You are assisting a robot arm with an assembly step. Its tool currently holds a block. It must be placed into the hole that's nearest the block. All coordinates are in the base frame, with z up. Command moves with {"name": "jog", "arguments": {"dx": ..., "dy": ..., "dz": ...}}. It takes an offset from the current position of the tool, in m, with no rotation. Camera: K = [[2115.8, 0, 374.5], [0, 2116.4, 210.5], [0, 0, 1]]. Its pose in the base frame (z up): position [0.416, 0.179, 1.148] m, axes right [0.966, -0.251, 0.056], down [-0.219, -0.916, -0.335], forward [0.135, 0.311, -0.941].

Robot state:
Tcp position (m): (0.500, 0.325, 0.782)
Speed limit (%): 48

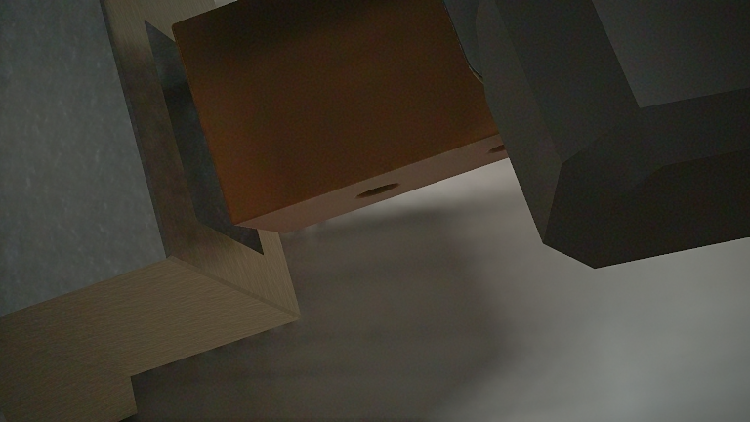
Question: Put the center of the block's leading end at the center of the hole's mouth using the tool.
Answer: {"name": "jog", "arguments": {"dx": -0.005, "dy": 0.000, "dz": -0.001}}
